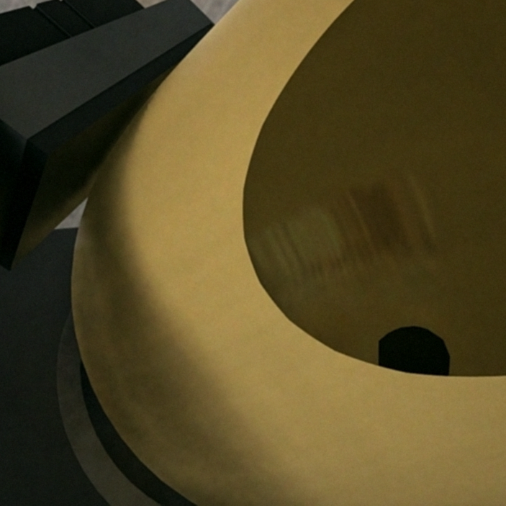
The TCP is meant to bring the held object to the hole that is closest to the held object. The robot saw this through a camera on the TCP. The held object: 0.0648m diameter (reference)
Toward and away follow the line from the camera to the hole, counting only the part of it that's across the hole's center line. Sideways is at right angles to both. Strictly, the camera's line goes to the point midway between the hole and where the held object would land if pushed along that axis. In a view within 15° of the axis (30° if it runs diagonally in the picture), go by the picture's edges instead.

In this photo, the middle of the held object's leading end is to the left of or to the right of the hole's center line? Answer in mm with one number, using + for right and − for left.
-5.4

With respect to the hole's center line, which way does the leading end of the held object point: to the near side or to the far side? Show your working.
If it were straight, the held object would be seen about 41° from end-on
It's seen about 24° from end-on
Its tail end leans 41 - 24 = 17° to the near side, so its leading end points to the far side
Answer: far side

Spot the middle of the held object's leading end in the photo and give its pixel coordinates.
(224, 313)

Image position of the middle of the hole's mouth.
(224, 349)

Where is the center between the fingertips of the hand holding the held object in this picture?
(321, 201)

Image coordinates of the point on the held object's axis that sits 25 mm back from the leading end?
(273, 283)

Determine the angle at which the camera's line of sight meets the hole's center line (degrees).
36

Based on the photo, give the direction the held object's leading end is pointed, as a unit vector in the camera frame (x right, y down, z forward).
[-0.37, 0.42, 0.83]

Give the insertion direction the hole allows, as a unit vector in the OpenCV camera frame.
[-0.41, 0.69, 0.60]

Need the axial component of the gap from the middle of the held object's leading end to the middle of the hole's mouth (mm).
10.2

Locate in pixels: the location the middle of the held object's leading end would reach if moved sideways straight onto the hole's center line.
(241, 329)

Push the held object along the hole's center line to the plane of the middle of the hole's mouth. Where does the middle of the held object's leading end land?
(209, 334)
